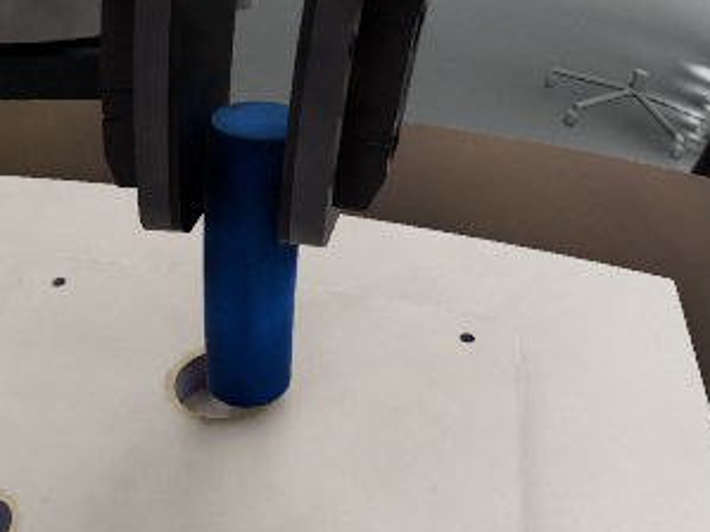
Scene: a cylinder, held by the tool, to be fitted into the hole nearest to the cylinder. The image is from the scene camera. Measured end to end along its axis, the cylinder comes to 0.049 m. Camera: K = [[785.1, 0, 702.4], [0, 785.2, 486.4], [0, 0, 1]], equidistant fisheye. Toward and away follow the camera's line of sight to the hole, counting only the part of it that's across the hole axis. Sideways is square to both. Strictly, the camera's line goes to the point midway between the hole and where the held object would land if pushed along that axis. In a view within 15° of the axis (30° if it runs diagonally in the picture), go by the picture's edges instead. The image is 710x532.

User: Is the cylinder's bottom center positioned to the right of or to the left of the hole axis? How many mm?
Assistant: Right, 5 mm
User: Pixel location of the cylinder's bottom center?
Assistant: x=248, y=380
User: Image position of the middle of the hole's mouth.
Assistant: x=222, y=381
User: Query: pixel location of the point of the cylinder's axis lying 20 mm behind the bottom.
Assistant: x=248, y=285
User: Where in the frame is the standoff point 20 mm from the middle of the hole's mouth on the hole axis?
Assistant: x=221, y=288
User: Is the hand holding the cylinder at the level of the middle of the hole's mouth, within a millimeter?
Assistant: Yes
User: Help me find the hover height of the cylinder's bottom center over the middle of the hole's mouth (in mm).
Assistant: 1 mm
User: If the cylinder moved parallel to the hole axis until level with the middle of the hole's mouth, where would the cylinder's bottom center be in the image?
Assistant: x=248, y=382
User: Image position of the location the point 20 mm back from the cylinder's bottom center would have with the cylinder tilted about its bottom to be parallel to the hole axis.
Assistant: x=250, y=286
